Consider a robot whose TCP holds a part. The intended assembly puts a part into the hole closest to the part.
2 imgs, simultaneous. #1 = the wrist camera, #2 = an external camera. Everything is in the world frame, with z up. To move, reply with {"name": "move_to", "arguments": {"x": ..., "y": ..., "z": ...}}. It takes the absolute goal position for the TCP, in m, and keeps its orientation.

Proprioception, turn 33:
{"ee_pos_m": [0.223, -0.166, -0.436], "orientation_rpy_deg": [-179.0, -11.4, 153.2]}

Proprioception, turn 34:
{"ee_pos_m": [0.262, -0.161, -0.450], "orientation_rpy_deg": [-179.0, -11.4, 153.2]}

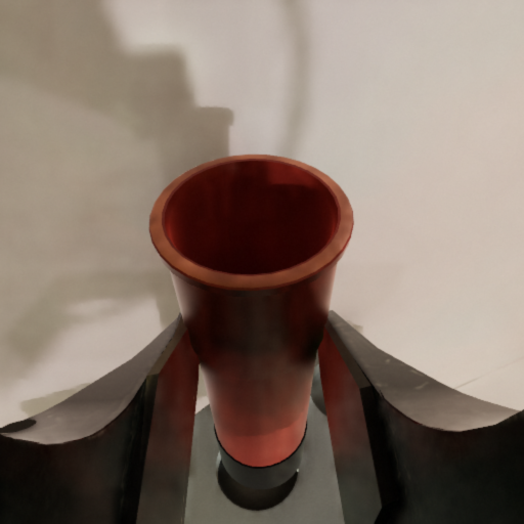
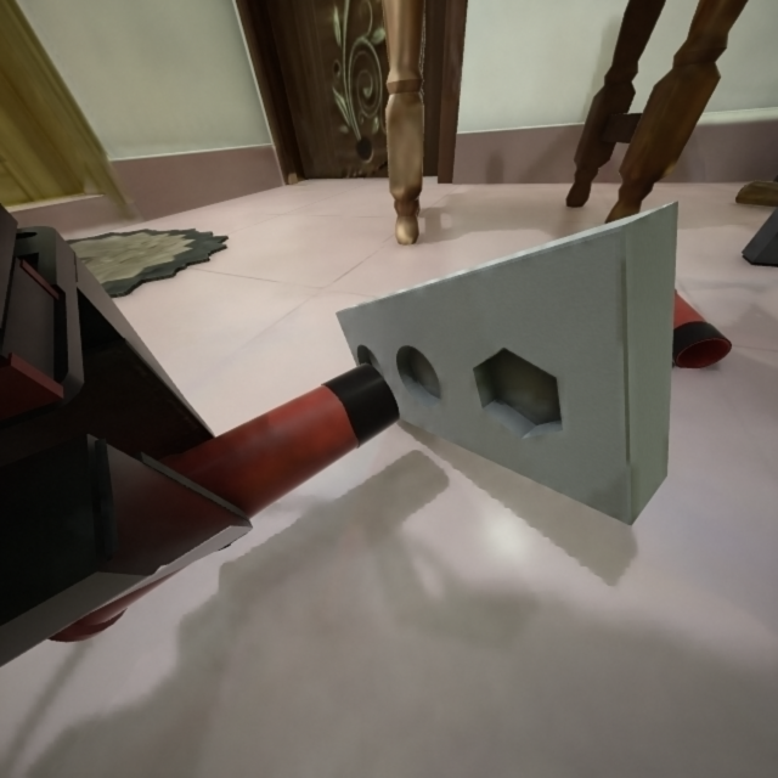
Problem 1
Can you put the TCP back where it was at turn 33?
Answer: {"name": "move_to", "arguments": {"x": 0.223, "y": -0.166, "z": -0.436}}

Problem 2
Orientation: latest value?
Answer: [-179.0, -11.4, 153.2]

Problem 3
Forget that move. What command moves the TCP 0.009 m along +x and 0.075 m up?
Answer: {"name": "move_to", "arguments": {"x": 0.271, "y": -0.161, "z": -0.375}}
